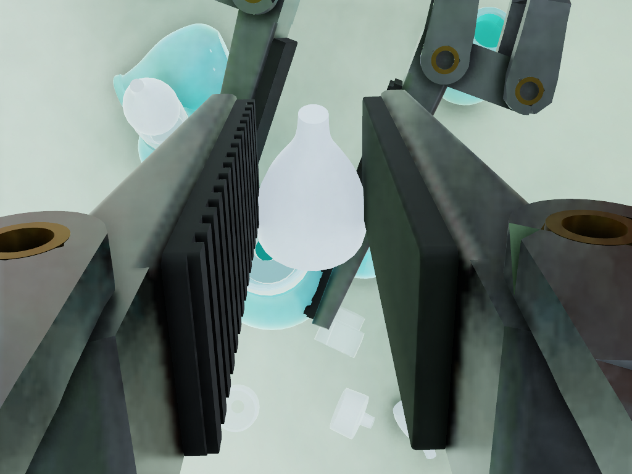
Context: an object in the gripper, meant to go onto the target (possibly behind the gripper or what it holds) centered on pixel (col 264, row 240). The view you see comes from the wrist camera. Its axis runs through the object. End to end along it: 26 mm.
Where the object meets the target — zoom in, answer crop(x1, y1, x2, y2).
crop(130, 70, 430, 370)
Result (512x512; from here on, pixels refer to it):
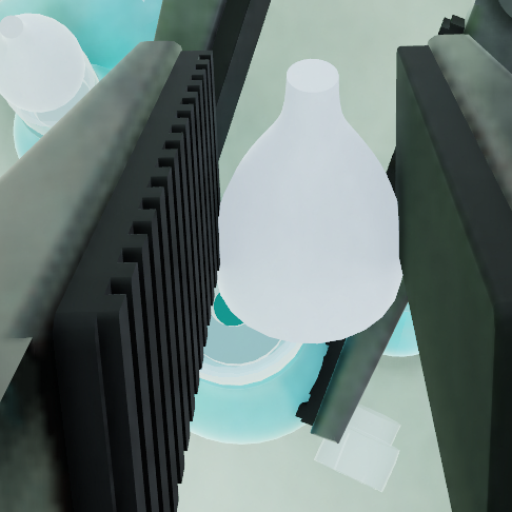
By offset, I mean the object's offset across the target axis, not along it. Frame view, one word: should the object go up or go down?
down
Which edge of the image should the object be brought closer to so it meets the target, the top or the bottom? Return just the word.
bottom
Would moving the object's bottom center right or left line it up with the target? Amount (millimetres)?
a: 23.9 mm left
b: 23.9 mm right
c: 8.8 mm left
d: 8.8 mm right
c
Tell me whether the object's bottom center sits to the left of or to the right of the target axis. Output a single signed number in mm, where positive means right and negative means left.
+8.8
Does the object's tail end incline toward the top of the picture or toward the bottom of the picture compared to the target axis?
Up
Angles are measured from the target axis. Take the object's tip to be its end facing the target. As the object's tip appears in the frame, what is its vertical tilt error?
Tip tilted down
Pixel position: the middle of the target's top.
(228, 292)
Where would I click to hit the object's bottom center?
(308, 270)
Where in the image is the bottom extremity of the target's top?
(228, 377)
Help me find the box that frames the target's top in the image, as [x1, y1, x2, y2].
[143, 208, 313, 377]
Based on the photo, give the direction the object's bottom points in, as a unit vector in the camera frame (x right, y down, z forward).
[-0.02, 0.65, 0.76]
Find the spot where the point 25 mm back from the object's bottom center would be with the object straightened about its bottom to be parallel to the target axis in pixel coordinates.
(315, 231)
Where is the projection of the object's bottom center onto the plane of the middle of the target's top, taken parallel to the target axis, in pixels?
(306, 281)
